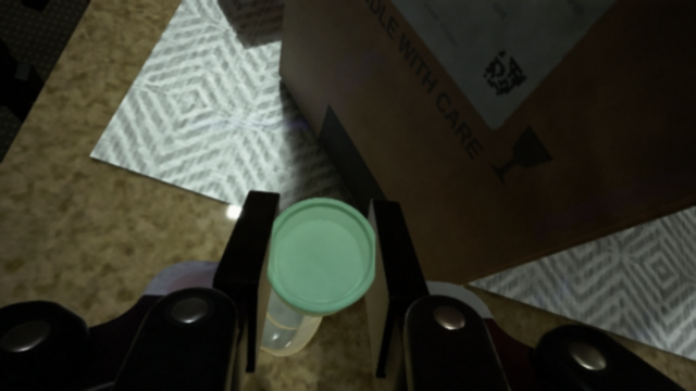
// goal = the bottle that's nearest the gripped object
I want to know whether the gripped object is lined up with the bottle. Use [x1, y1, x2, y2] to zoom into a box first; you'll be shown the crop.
[240, 220, 400, 380]
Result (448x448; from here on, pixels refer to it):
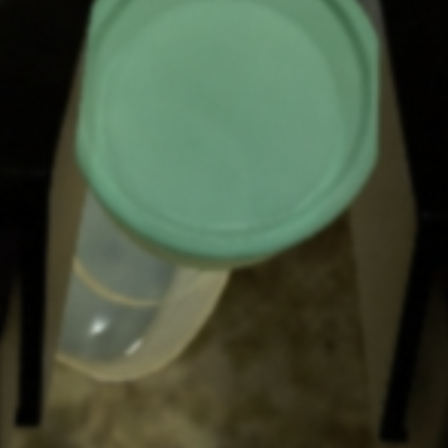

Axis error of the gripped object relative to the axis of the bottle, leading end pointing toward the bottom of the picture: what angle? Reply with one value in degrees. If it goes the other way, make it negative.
-1

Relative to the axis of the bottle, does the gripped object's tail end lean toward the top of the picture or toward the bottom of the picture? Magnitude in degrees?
down, 1°

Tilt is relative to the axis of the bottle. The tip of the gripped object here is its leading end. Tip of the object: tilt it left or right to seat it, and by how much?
Left by 6°

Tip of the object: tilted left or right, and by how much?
Right by 6°

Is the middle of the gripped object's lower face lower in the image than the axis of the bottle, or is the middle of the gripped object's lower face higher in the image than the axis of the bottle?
higher

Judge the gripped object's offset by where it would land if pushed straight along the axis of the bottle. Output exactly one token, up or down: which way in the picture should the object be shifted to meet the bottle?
down

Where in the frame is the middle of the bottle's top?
[154, 209]

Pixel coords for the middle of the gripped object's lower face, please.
[215, 133]

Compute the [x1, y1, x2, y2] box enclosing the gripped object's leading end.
[82, 7, 345, 271]

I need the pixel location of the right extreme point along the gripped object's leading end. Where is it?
[345, 136]

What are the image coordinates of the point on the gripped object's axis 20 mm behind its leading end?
[229, 89]

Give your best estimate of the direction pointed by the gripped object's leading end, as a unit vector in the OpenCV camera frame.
[-0.12, 0.34, 0.93]

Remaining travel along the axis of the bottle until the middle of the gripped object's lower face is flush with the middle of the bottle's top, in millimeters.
Unclear when looking along the axis: about 15 to 28 mm. A side view would help.

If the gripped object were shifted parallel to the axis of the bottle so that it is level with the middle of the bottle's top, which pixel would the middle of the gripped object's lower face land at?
[184, 167]
